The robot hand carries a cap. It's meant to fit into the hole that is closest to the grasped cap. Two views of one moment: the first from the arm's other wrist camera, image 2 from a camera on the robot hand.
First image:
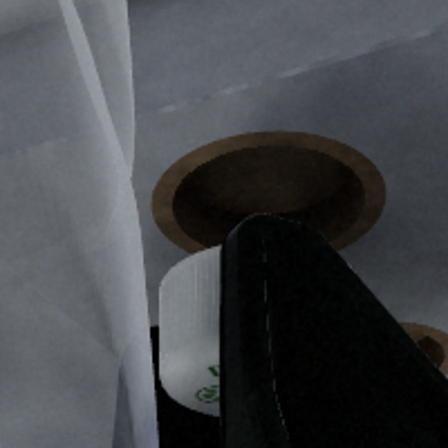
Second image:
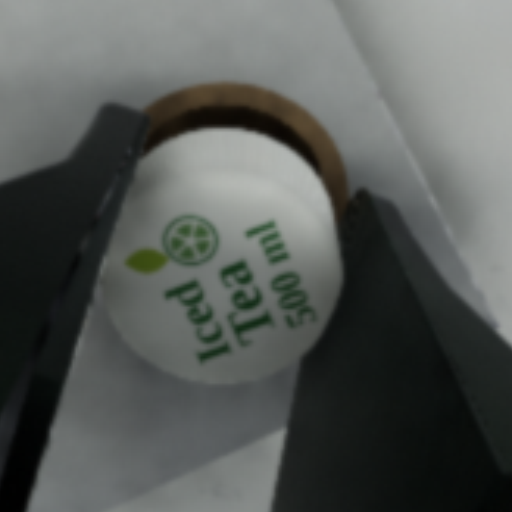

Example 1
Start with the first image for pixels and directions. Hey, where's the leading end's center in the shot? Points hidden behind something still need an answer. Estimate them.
[259, 291]

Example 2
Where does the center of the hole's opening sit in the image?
[268, 206]

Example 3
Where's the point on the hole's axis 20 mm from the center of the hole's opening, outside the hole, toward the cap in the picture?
[276, 314]

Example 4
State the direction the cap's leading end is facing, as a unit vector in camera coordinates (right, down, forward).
[-0.03, -0.83, 0.55]

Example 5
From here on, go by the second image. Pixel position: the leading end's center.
[222, 233]

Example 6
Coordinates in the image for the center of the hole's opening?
[223, 203]

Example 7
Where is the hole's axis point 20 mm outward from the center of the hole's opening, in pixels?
[226, 262]

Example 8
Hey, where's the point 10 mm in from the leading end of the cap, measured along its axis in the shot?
[221, 266]

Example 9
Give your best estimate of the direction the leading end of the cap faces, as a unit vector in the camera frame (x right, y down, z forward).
[0.01, -0.40, 0.92]

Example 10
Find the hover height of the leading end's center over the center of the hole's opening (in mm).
15.8

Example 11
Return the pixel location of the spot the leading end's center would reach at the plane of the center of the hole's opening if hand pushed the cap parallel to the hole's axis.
[220, 189]

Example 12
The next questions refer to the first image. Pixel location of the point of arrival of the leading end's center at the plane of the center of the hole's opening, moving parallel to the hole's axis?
[254, 207]

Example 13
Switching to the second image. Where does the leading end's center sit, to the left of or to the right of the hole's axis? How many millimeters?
0.4 mm left

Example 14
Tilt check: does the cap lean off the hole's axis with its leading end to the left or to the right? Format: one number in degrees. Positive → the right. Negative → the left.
2

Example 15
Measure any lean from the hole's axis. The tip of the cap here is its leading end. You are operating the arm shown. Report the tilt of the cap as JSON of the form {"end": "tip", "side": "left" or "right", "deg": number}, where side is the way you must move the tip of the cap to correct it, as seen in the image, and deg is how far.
{"end": "tip", "side": "left", "deg": 2}

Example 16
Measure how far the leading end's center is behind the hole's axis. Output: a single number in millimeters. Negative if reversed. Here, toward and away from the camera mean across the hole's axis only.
-2.3

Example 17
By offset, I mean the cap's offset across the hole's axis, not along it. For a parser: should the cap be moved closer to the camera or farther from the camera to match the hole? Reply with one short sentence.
It should be moved farther from the camera.
